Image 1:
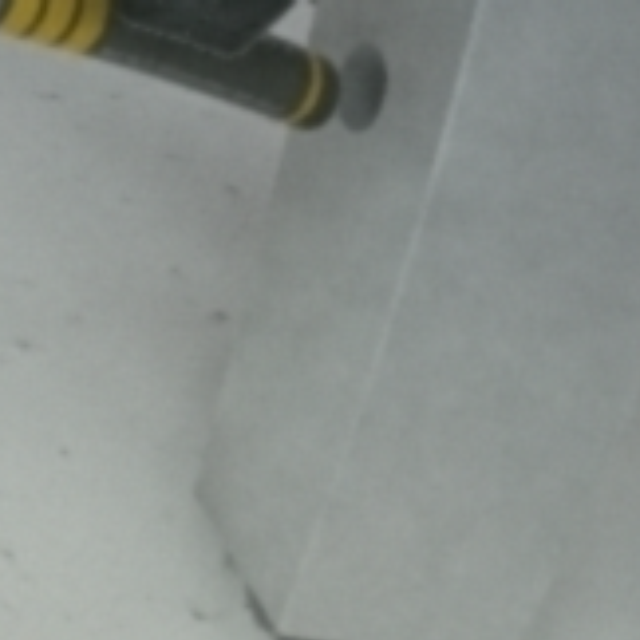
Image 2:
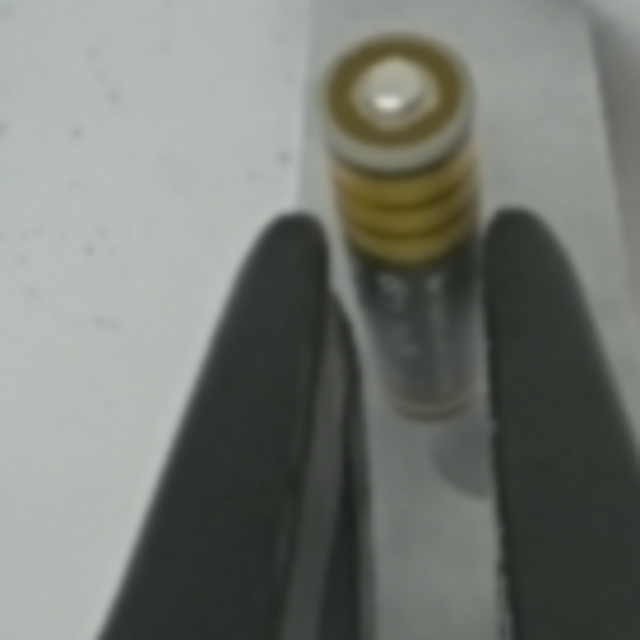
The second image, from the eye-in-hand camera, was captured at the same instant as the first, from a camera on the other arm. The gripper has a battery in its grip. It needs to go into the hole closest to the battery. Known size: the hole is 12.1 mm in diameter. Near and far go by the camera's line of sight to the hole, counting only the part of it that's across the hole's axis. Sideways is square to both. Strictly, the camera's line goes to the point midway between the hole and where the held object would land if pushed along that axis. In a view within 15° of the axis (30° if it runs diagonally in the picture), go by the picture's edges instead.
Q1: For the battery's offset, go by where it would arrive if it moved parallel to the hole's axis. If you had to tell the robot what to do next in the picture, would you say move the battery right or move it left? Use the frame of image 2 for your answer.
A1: I'd say move it right.
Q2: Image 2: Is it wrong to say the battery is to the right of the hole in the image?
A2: Yes
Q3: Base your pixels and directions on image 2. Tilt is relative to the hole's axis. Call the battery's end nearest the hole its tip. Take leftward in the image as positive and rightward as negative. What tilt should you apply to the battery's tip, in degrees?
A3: 9°
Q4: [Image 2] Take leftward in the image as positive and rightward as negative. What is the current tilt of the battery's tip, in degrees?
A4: -9°
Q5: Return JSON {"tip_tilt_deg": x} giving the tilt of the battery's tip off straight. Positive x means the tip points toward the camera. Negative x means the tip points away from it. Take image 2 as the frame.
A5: {"tip_tilt_deg": -12}
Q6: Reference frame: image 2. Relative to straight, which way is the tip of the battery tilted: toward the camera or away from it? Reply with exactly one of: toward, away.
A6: away
